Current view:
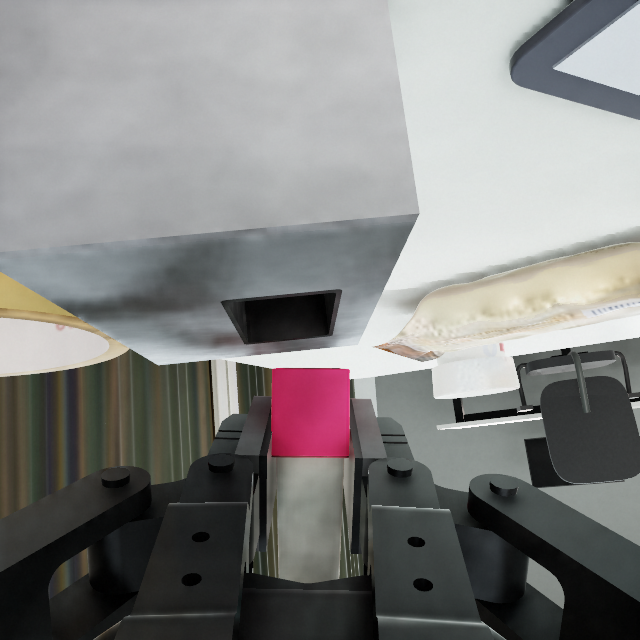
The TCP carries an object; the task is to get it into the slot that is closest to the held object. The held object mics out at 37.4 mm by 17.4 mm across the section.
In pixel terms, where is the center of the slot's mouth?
(285,321)

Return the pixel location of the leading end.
(312,368)

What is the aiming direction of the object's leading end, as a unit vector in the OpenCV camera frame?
[0.01, -1.00, 0.08]

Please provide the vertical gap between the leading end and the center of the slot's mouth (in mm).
7

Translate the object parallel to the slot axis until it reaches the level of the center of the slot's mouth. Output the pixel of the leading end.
(309,341)

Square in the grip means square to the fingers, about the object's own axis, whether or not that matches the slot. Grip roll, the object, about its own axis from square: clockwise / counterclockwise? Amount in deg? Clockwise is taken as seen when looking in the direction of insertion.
1° counterclockwise

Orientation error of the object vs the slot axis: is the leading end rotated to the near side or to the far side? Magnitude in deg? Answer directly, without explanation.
8° to the near side

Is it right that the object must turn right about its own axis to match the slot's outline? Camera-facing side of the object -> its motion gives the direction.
yes

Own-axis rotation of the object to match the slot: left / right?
right

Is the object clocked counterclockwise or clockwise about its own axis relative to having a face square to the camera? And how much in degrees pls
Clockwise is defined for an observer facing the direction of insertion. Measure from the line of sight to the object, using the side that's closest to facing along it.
1° counterclockwise

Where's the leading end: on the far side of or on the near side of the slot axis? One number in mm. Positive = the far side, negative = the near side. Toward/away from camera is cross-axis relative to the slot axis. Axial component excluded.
26

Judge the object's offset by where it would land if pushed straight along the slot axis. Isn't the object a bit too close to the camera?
No

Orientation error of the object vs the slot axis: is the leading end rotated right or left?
right

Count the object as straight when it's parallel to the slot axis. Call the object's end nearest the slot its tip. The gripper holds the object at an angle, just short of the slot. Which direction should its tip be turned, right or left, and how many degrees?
Left, 6 degrees
